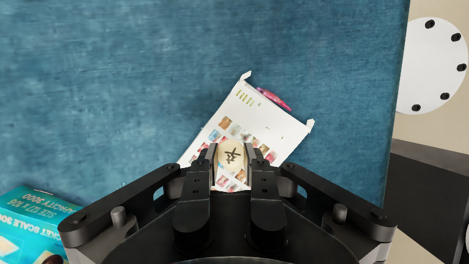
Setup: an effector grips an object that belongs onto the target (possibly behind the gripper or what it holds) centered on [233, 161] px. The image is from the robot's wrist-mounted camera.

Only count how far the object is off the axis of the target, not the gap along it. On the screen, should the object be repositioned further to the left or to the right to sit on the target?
It should be repositioned further to the right.
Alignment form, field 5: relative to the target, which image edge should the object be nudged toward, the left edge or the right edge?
Right edge
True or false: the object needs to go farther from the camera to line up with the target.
True
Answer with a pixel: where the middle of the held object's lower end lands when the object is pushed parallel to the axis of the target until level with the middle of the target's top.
[231, 146]
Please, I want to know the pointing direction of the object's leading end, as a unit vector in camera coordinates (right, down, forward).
[-0.02, -0.25, 0.97]
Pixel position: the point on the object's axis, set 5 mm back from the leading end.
[230, 153]
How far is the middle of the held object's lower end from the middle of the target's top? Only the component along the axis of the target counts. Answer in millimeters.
Hard to tell at this size: about 18 to 38 mm. A closer look would help.
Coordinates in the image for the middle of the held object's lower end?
[230, 151]
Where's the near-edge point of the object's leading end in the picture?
[230, 138]
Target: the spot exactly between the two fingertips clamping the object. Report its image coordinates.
[230, 155]
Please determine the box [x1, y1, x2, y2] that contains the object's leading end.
[217, 138, 244, 164]
